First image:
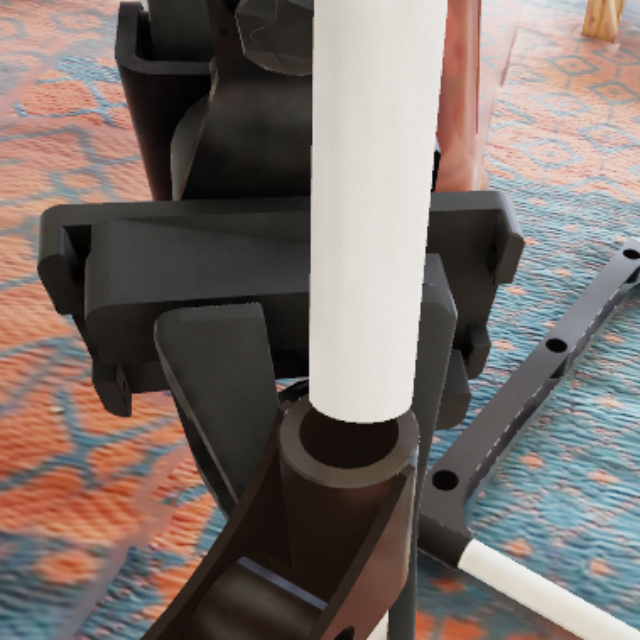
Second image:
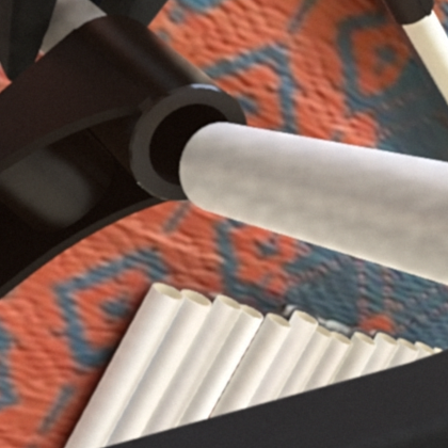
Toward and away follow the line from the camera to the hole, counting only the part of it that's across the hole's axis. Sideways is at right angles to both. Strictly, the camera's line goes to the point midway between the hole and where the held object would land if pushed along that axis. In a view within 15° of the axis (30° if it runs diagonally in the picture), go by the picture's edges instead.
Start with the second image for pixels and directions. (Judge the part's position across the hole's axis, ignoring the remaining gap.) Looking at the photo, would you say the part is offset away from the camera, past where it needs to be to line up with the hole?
Yes

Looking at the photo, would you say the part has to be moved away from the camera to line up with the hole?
No

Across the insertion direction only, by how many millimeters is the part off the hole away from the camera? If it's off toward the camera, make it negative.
+2 mm

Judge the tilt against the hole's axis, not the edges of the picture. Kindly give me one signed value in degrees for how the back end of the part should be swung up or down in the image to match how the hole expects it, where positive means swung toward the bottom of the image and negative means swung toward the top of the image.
+15°
